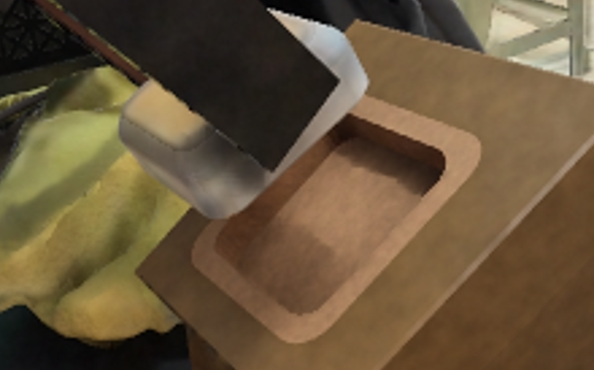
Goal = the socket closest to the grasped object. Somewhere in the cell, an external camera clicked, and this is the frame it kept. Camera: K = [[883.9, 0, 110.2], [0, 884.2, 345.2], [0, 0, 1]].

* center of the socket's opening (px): (319, 206)
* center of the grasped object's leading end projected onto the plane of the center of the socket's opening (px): (315, 203)
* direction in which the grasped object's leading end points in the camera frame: [0.57, 0.57, 0.59]
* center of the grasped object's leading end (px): (249, 130)
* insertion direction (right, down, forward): [0.65, 0.49, 0.58]
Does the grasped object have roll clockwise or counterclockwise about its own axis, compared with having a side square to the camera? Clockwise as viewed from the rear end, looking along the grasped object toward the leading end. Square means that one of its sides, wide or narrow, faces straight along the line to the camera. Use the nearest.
counterclockwise
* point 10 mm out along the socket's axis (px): (290, 174)
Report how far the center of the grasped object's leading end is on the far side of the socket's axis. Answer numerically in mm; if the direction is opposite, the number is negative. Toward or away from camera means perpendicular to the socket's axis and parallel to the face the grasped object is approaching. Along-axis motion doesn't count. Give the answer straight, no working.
1.6
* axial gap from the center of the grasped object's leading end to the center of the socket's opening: 21.8 mm
